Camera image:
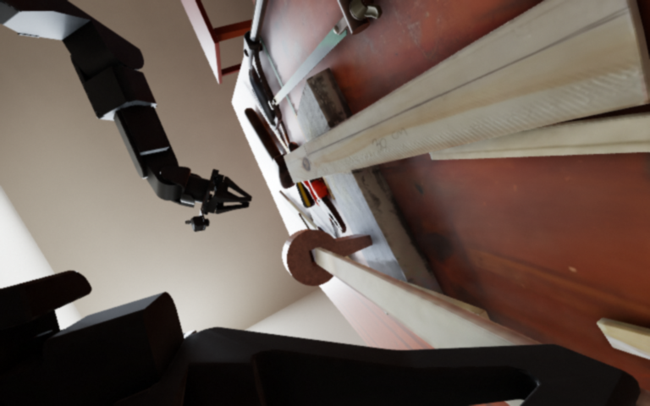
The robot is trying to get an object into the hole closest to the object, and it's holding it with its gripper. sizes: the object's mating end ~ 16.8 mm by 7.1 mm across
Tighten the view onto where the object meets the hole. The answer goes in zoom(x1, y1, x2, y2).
zoom(280, 210, 380, 310)
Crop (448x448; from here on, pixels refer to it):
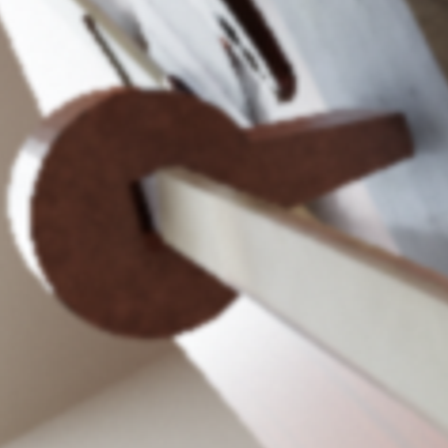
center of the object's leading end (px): (171, 203)
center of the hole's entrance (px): (154, 213)
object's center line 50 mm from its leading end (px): (223, 233)
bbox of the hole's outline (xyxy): [130, 174, 178, 251]
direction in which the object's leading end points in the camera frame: [-0.22, 0.06, 0.97]
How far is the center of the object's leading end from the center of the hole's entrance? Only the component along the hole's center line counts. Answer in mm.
Unclear when looking along the axis: about 11 to 45 mm. A side view would help.
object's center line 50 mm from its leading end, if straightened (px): (231, 228)
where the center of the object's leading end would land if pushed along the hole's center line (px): (153, 195)
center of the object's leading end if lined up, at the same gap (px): (172, 221)
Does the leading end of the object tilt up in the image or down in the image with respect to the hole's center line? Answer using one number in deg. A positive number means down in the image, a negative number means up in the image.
-1
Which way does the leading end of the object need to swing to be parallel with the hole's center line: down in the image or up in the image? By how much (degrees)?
down, 1°
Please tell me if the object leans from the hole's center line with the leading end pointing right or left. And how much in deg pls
right, 2°
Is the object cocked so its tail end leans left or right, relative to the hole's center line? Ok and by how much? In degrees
left, 2°
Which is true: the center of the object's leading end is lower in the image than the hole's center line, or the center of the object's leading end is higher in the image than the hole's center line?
higher
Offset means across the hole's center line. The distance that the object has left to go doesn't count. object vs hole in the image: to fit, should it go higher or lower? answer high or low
low
